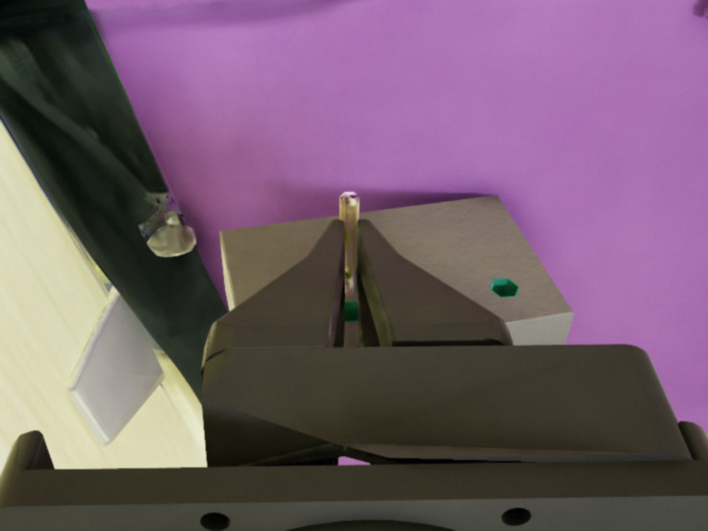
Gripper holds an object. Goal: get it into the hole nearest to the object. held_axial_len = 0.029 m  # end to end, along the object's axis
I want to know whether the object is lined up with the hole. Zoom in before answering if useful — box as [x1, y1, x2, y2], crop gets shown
[230, 180, 440, 390]
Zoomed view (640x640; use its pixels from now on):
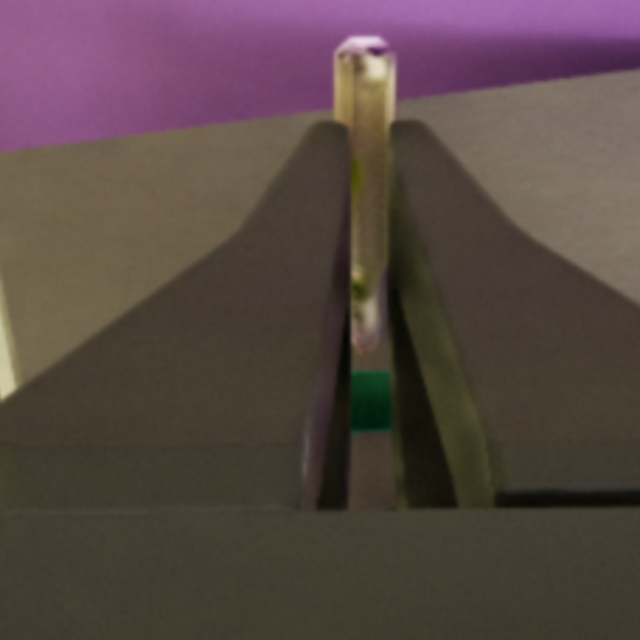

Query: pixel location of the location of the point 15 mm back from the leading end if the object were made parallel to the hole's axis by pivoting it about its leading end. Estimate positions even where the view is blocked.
(369, 215)

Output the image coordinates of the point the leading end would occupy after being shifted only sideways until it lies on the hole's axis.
(372, 335)

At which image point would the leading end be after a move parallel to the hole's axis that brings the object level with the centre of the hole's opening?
(362, 417)

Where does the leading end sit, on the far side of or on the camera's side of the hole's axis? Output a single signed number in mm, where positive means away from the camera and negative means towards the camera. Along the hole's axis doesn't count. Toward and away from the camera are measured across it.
-2.1

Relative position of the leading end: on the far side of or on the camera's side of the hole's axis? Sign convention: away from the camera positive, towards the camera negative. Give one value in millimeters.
-2.1

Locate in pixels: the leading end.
(365, 351)

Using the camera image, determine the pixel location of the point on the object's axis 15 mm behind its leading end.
(365, 201)

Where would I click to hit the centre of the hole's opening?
(369, 400)

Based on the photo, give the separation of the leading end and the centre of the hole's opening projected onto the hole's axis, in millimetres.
7.8

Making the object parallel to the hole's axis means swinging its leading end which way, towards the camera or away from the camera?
away

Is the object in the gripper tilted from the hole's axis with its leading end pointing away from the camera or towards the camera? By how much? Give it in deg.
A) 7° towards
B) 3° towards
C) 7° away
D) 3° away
A

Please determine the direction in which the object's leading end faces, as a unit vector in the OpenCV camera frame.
[-0.01, 0.84, 0.55]
